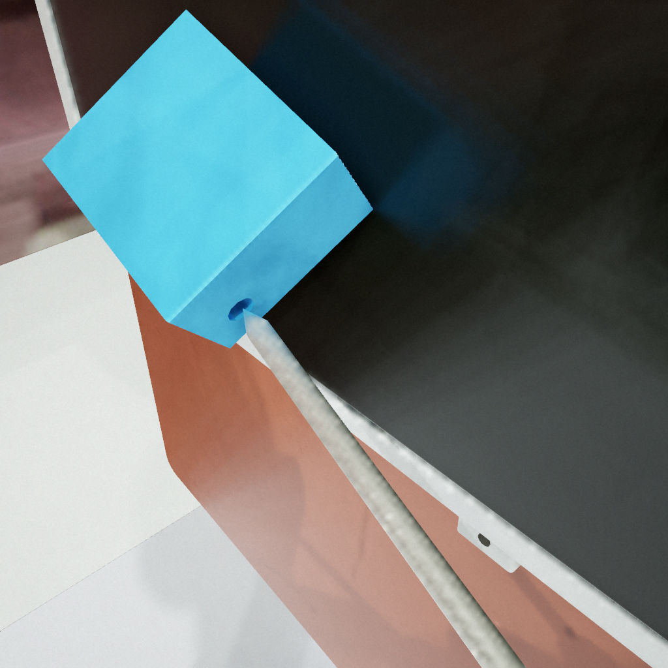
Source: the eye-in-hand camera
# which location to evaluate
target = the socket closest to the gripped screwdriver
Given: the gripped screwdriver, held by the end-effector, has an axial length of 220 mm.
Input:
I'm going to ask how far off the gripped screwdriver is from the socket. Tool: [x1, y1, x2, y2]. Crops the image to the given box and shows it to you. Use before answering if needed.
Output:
[200, 260, 320, 380]
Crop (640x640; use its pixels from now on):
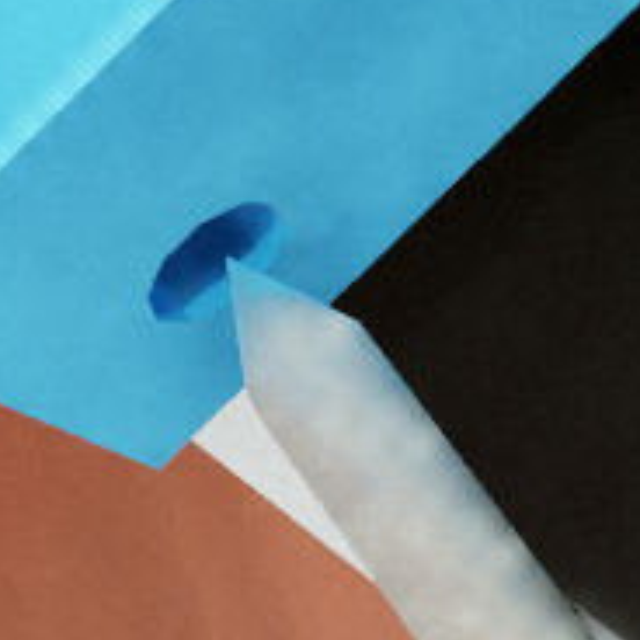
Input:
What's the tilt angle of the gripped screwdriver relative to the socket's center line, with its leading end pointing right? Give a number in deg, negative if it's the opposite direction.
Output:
3
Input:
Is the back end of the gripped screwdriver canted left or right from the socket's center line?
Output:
Left
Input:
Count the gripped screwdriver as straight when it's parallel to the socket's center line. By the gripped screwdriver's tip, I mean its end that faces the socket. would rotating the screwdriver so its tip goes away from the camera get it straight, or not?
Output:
no
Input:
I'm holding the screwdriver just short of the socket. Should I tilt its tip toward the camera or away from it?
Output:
Toward the camera.
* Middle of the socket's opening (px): (218, 263)
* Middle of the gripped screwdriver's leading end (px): (225, 255)
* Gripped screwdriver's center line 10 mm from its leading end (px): (366, 449)
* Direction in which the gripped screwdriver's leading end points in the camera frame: [-0.54, -0.67, 0.50]
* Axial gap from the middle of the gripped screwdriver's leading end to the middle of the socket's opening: 0.0 mm
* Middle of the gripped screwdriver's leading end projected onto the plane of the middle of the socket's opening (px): (224, 254)
